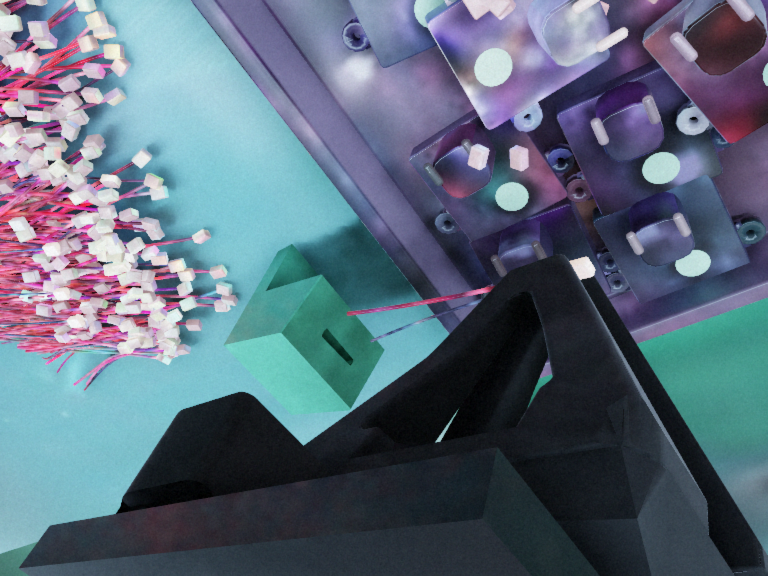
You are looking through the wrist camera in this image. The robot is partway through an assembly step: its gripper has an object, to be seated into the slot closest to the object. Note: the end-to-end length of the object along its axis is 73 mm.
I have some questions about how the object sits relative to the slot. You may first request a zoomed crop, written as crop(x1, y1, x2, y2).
crop(240, 180, 520, 460)
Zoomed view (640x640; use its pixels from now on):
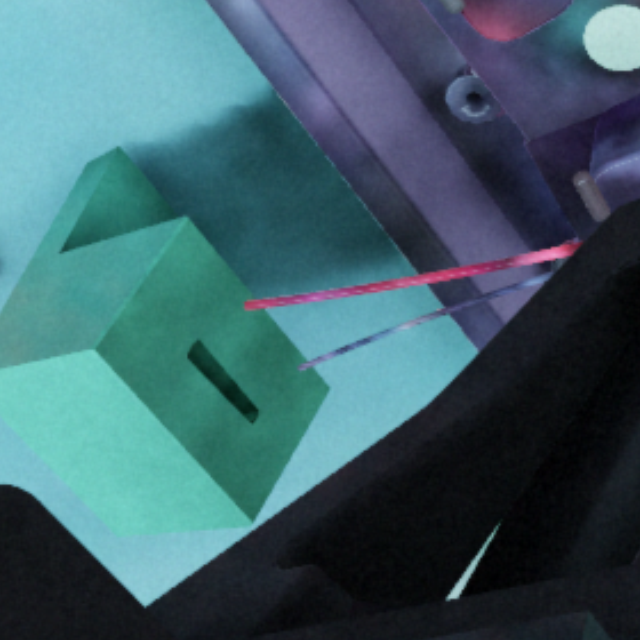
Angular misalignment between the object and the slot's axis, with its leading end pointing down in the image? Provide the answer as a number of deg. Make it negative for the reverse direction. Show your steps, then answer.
Leading end at (272, 336)
30 mm back along its center line: (457, 290)
If it were straight, that would be at (451, 300)
The difference has a component of 9.5 px up in the image
At about 8.74 px/mm, that's 9.5 / 8.74 = 1.1 mm
Its tail end leans asin(1.1 / 30) = 2° that way, so its leading end points down in the image
So: 2
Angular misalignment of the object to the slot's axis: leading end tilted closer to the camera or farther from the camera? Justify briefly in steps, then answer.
If it were straight, the object would be seen about 44° from end-on
It's seen about 47° from end-on
Its tail end leans 47 - 44 = 3° farther from the camera, so its leading end points closer to the camera
So: closer
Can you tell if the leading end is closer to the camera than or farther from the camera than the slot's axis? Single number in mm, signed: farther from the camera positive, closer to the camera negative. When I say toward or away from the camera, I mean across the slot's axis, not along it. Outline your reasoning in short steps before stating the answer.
Leading end at (272, 336), slot at (224, 383)
Gap along the axis ≈ 15.7 mm
Pushed straight in, it lands at (193, 352)
Its miss has a component of 24.8 px closer to the camera
Scale that way ≈ 5.56 px/mm
Offset = 24.8 / 5.56 = 4.5 mm
So: -4.5
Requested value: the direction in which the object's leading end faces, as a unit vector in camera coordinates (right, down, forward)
[-0.73, 0.22, 0.65]
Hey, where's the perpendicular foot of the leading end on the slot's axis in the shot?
(303, 369)
